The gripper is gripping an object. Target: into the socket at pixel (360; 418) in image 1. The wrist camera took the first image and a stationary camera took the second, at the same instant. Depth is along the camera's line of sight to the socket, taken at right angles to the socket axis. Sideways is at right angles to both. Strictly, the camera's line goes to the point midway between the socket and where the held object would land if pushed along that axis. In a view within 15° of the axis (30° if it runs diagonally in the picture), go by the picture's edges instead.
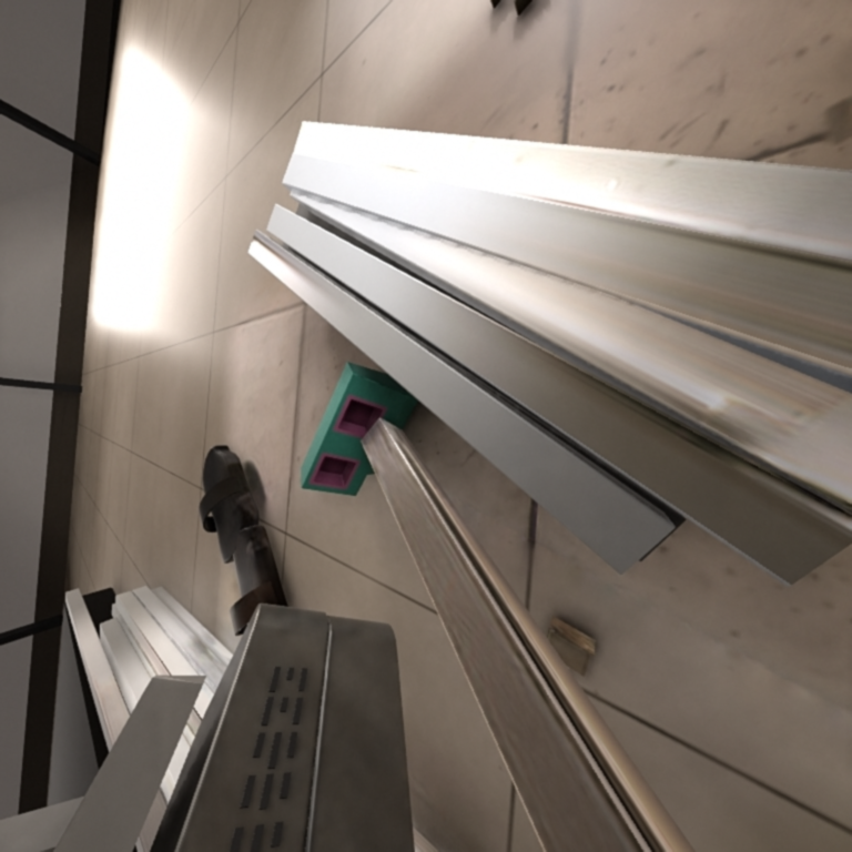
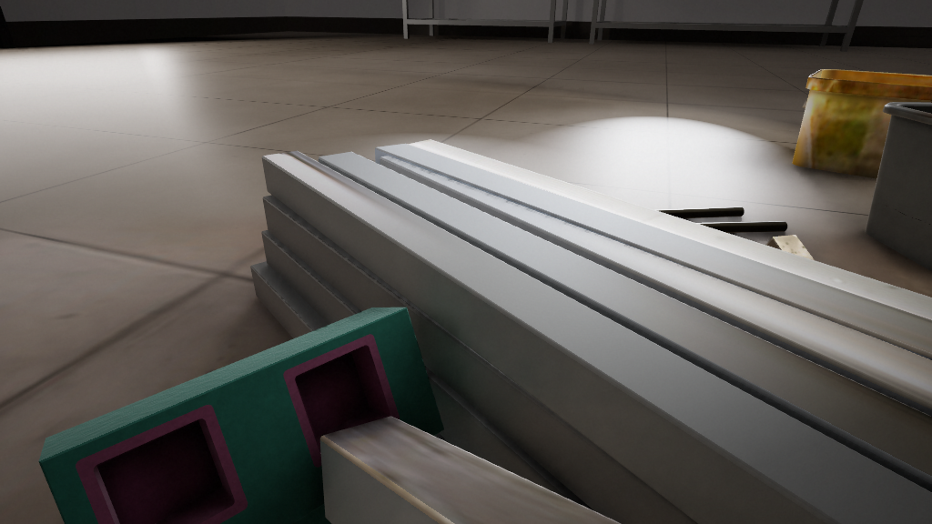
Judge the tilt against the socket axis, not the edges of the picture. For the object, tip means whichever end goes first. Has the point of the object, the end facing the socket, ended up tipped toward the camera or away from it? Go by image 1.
Toward the camera
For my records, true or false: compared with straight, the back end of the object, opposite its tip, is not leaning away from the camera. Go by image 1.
False
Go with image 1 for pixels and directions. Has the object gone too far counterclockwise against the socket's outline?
No
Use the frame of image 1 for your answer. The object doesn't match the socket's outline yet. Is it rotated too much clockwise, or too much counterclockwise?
It's rotated too much clockwise.
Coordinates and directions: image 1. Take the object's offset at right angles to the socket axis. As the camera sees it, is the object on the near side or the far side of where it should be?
the far side
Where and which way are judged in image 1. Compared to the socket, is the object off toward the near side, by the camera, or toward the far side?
Toward the far side, 15.3 mm.
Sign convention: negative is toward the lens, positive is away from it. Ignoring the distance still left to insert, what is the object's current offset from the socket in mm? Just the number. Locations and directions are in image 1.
15.3
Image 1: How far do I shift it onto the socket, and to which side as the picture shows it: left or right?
8.8 mm to the left
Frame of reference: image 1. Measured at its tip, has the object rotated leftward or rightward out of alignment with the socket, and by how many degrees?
Leftward, 2.3°
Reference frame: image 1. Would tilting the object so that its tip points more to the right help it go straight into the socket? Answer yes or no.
yes
